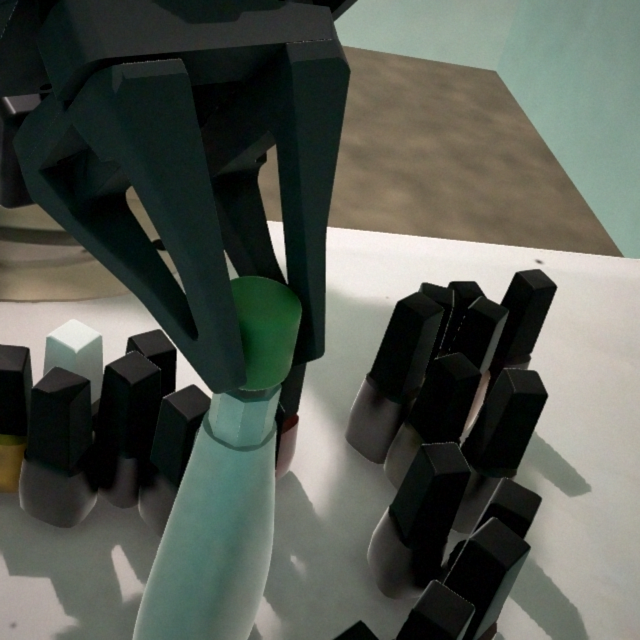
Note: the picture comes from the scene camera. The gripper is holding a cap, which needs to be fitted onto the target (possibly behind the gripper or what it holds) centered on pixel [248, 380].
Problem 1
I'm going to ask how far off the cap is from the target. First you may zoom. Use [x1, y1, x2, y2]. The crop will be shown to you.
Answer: [160, 270, 350, 460]
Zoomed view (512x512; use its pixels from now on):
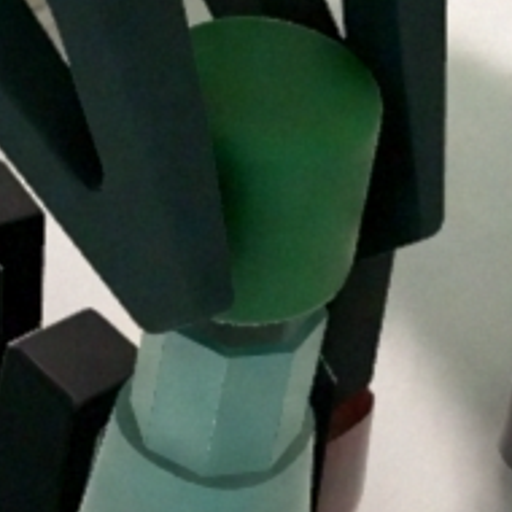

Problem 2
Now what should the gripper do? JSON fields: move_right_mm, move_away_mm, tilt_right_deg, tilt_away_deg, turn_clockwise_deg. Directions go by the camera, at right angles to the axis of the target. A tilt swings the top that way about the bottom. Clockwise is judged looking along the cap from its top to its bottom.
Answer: {"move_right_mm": 1.1, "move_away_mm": -1.5, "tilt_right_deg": 1, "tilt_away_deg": -1, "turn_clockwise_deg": 0}

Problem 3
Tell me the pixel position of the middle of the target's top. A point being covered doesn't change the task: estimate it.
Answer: (239, 297)

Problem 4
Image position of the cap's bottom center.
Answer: (236, 255)

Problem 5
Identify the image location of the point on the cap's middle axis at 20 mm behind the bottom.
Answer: (262, 94)

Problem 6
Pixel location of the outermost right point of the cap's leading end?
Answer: (348, 274)

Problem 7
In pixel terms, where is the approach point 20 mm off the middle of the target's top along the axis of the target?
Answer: (270, 142)

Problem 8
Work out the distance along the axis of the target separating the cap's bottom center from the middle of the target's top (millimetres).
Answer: 4.0 mm

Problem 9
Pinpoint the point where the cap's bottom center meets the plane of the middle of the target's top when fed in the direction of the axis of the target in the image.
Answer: (230, 285)

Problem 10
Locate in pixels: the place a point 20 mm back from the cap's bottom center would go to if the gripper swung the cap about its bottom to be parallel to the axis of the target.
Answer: (267, 97)

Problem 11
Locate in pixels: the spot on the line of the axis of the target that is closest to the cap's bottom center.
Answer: (245, 267)
